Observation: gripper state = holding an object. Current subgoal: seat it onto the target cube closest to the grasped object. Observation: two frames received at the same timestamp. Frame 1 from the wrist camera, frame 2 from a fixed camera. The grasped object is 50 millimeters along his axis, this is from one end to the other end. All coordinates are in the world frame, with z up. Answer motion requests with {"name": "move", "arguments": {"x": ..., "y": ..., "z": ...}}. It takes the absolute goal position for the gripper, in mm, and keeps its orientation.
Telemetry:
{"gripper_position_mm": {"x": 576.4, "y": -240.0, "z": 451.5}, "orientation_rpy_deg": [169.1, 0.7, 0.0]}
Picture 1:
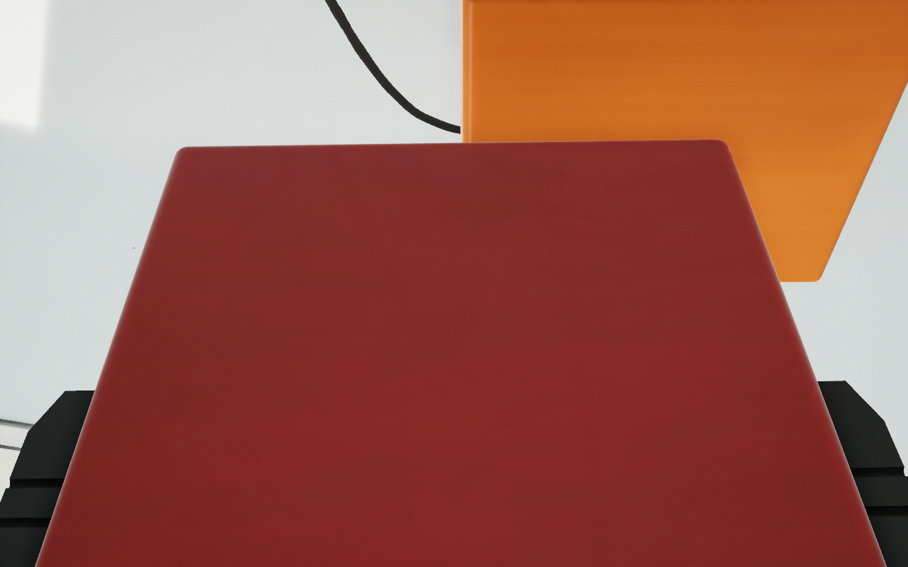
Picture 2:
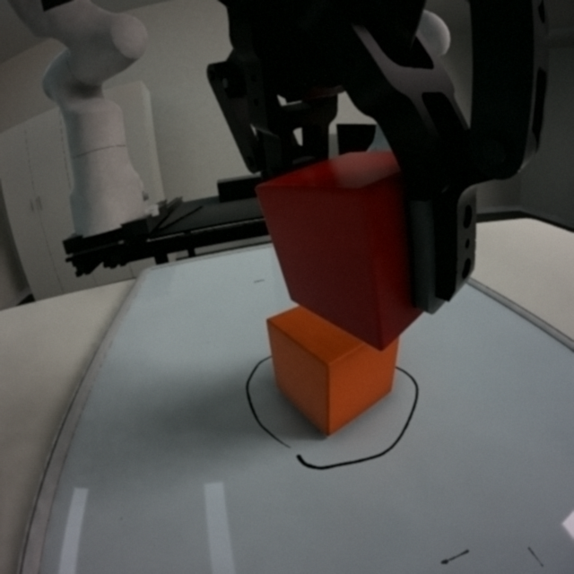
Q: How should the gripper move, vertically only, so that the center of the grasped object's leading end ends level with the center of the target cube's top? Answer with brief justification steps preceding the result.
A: Now at {"x": 576.4, "y": -240.0, "z": 451.5}
Move by {"x": 0.0, "y": 0.0, "z": -25.1}
x: 576.4 + 0.0 = 576.4
y: -240.0 + 0.0 = -240.0
z: 451.5 - 25.1 = 426.4
Answer: {"name": "move", "arguments": {"x": 576.4, "y": -240.0, "z": 426.4}}
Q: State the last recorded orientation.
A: [169.1, 0.7, 0.0]
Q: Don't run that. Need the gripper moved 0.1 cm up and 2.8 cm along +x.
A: {"name": "move", "arguments": {"x": 604.4, "y": -240.0, "z": 452.5}}
